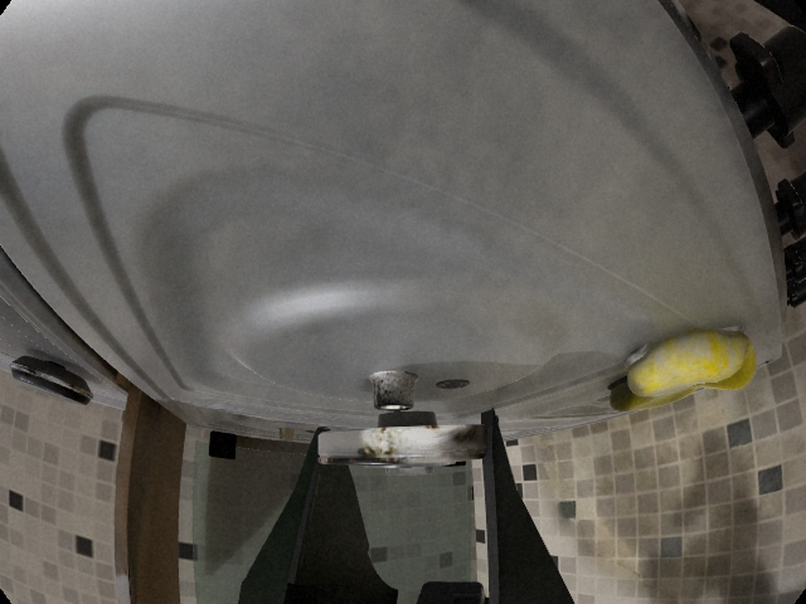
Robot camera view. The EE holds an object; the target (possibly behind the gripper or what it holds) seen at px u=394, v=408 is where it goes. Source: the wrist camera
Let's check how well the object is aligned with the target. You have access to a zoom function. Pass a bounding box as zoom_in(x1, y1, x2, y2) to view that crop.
zoom_in(320, 370, 450, 500)
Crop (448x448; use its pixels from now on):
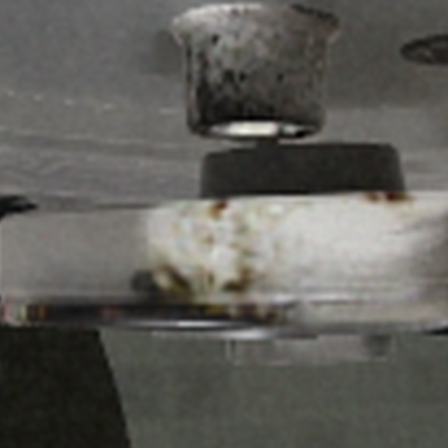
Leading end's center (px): (300, 156)
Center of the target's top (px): (256, 132)
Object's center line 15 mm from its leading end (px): (305, 289)
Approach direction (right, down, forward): [-0.02, -0.89, 0.46]
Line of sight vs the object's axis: 83°
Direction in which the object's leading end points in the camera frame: [-0.04, -0.89, 0.45]
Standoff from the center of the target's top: 2.3 mm
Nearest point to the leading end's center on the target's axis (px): (257, 152)
